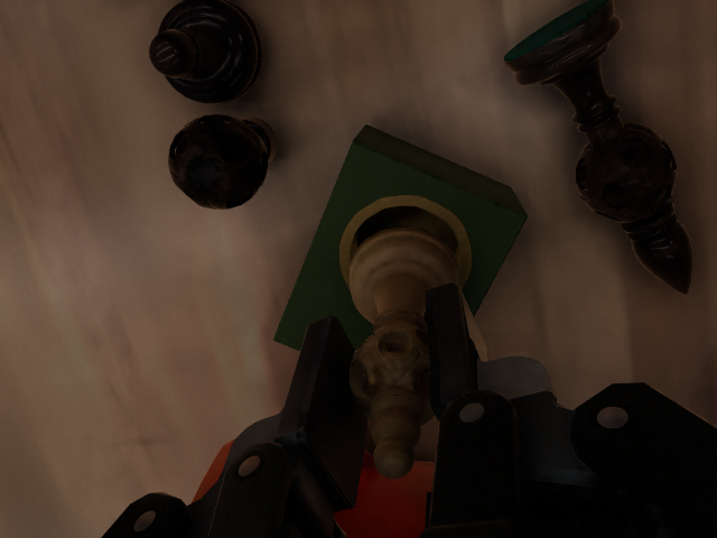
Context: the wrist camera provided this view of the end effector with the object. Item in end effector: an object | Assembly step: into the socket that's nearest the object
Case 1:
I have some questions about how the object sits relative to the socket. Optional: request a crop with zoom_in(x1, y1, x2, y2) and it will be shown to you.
zoom_in(300, 110, 670, 480)
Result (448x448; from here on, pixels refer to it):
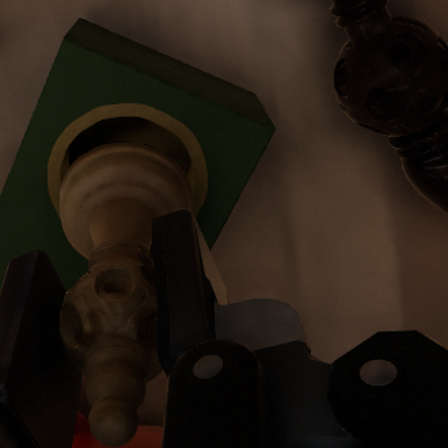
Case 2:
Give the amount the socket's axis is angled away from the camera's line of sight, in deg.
19°
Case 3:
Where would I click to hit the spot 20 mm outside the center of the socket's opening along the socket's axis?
[122, 213]
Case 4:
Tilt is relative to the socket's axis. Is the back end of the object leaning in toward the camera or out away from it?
away
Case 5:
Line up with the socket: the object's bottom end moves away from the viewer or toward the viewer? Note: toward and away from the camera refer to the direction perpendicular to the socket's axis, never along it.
Toward
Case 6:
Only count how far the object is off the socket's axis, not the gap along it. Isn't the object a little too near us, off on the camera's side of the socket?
No
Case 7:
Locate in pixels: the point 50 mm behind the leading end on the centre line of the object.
[114, 349]
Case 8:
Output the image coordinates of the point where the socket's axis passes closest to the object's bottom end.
[125, 185]
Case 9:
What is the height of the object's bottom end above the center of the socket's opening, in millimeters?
3.4 mm
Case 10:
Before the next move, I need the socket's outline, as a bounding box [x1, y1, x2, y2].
[60, 116, 194, 241]
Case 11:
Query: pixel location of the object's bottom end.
[125, 198]
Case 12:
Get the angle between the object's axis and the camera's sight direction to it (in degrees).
30°
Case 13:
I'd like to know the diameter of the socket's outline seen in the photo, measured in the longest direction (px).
135 px
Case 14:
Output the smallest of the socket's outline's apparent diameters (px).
125 px
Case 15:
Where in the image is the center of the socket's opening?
[126, 180]
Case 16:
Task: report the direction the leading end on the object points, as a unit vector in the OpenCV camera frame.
[0.10, -0.49, 0.86]
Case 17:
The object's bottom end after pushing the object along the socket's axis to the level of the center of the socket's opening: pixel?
[126, 192]
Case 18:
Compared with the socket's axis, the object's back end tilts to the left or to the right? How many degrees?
Right, 1°
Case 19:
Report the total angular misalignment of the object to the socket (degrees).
9°
